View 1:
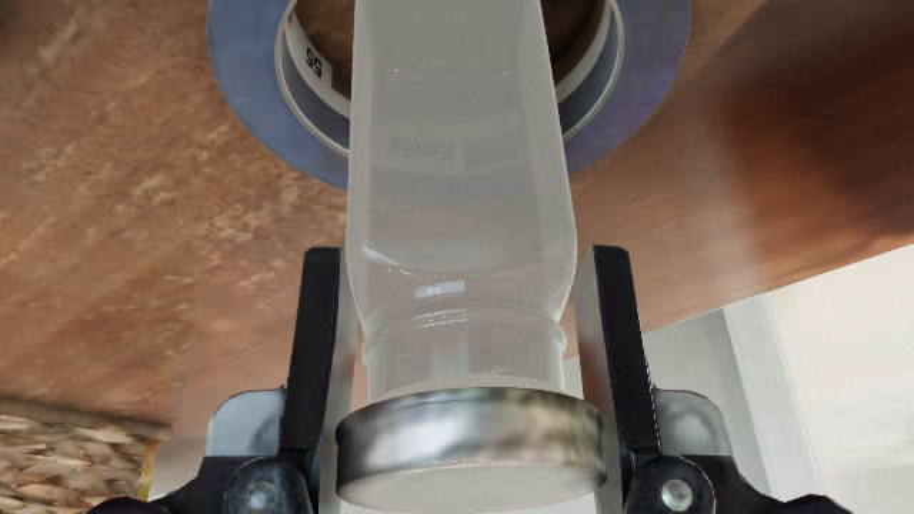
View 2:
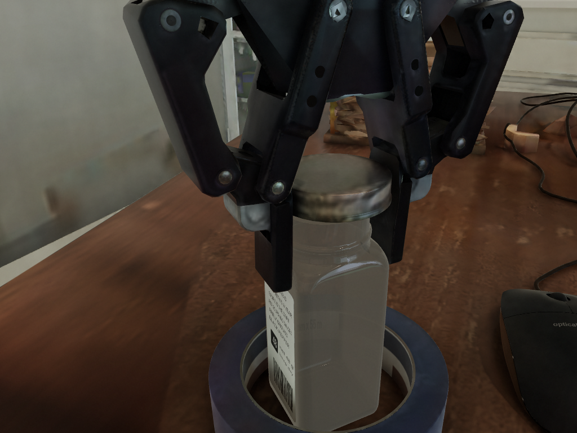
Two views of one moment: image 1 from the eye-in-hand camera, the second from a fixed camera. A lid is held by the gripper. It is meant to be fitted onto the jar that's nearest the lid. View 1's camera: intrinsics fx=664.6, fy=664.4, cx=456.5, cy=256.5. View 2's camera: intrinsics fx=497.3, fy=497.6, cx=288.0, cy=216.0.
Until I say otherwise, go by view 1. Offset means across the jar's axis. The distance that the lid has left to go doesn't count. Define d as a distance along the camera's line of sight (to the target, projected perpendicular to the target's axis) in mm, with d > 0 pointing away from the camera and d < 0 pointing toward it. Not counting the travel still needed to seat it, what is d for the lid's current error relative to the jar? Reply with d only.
-6.1
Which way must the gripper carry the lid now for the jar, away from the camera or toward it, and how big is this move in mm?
Away from the camera, 6.1 mm.
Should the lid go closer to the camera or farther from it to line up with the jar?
Farther
